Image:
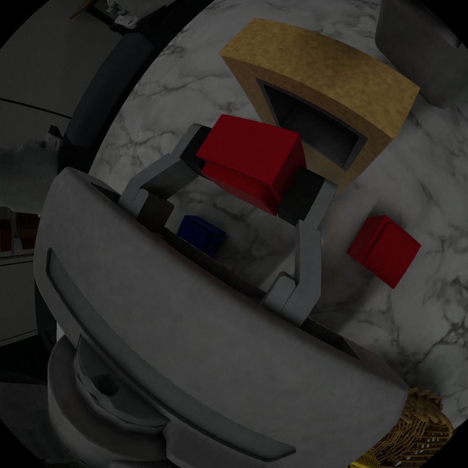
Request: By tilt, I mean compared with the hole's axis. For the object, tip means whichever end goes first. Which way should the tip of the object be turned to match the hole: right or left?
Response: Right
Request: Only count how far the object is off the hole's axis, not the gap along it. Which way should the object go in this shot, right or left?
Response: It should go right.
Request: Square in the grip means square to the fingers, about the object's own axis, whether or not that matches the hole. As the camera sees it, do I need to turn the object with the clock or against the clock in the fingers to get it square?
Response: with
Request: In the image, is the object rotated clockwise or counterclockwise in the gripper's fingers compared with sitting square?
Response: counterclockwise
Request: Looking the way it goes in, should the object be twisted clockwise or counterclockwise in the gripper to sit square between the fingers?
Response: It should be twisted clockwise in the gripper.
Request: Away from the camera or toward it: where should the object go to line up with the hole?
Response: Toward it
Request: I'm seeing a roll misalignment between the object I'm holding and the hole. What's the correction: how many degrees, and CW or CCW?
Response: 9° CW
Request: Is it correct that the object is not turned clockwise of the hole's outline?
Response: Yes
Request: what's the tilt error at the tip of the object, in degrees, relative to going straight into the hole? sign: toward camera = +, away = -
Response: -12°
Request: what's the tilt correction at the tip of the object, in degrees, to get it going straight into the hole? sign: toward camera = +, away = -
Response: +12°
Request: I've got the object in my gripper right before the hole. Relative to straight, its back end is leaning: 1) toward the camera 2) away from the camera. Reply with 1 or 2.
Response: 1
